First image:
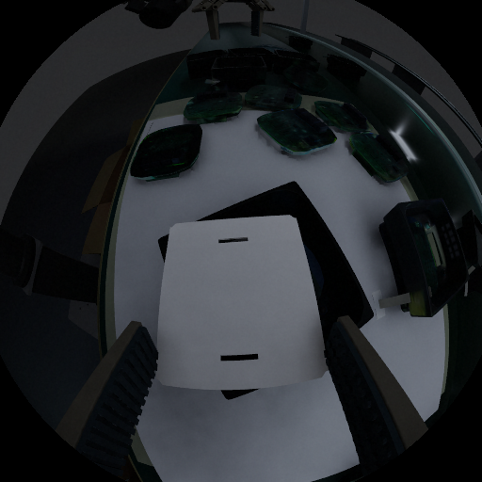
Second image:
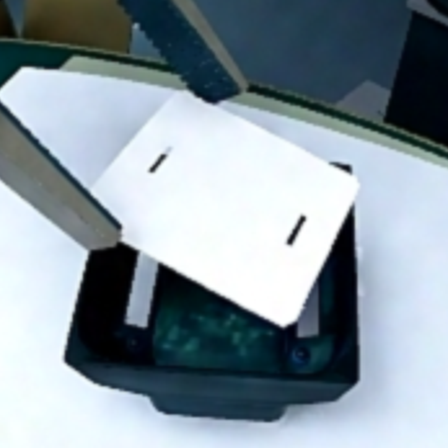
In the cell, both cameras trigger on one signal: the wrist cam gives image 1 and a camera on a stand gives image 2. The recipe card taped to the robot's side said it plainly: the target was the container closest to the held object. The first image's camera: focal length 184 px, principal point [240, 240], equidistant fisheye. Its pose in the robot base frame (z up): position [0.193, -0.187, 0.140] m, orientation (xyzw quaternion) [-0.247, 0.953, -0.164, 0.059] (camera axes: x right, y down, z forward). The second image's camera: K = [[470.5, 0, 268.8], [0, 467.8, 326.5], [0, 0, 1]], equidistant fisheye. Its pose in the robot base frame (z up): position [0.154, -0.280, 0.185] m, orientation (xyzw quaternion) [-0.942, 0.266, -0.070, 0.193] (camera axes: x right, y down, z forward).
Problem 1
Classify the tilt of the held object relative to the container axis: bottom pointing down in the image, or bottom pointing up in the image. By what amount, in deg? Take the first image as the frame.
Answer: 13 degrees down

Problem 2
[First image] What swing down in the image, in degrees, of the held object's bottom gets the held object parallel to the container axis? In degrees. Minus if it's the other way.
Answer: -13

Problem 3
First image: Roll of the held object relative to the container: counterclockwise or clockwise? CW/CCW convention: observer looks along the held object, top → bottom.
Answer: Clockwise

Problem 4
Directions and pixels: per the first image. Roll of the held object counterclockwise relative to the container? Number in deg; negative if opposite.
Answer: -22

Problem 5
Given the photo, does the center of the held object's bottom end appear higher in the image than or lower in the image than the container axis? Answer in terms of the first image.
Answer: Lower

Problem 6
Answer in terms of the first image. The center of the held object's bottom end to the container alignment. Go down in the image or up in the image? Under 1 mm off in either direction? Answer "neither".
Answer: Up

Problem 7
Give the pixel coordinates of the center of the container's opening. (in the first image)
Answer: [268, 282]

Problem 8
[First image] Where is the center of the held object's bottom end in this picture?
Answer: [235, 294]

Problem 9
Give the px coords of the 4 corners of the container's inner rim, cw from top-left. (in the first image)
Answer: [160, 241], [294, 183], [371, 314], [228, 396]

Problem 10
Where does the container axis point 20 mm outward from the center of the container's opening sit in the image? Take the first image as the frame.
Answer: [275, 276]

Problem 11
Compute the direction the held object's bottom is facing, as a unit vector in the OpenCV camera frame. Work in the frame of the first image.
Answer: [0.04, 0.55, 0.84]

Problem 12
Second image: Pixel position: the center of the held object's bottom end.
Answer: [227, 194]

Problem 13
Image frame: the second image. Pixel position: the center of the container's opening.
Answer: [219, 249]

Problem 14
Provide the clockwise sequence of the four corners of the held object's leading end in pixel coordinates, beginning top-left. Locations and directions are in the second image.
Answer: [193, 97], [345, 175], [271, 322], [88, 224]

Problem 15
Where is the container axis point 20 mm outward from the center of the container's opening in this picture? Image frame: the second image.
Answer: [215, 212]

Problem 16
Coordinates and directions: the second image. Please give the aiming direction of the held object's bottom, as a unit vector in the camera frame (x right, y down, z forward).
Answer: [-0.23, 0.30, 0.93]

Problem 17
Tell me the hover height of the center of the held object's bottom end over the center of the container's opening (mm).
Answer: 10

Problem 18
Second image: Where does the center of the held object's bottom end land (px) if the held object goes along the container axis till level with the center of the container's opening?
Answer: [228, 211]

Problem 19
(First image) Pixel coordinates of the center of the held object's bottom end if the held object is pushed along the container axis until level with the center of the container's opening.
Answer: [237, 295]

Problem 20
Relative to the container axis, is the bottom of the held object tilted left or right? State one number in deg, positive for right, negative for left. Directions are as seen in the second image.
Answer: -11

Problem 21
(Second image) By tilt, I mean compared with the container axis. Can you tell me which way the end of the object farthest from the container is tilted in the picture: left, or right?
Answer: Right
